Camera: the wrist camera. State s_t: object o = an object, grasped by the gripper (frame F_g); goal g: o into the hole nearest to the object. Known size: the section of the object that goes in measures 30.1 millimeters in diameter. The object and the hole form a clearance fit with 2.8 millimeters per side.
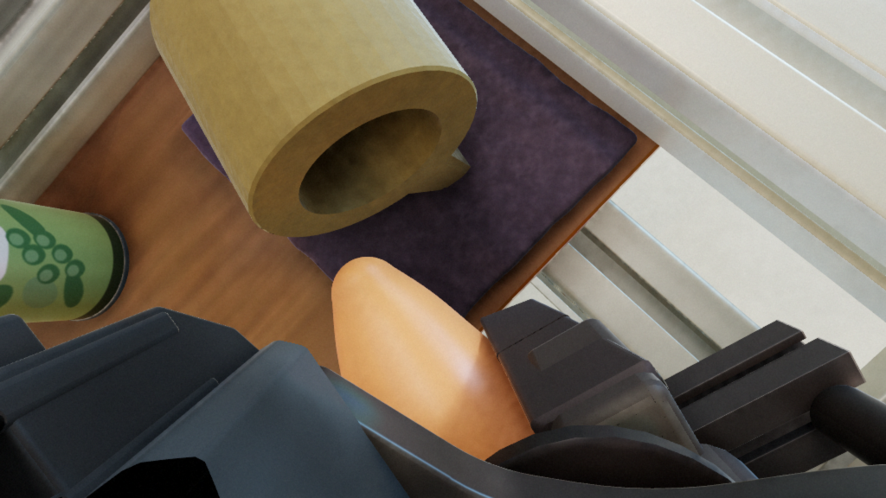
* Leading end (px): (349, 262)
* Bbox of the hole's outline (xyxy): [299, 108, 441, 214]
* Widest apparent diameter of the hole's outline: 162 px
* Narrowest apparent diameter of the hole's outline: 72 px
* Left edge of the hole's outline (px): (303, 207)
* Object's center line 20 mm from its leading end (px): (400, 344)
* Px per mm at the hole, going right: 4.5
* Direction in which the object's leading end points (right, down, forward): [-0.55, -0.82, 0.17]
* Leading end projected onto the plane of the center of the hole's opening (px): (312, 200)
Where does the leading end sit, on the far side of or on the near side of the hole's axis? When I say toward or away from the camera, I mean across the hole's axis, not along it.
Near side
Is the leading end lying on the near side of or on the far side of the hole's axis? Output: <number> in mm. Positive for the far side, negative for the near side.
-1.1
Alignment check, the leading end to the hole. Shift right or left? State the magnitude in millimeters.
15.4 mm right
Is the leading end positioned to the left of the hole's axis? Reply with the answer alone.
Yes
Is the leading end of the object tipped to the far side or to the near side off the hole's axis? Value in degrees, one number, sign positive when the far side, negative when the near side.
-1
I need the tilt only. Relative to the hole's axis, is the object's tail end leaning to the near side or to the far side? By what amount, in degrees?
1 deg to the far side
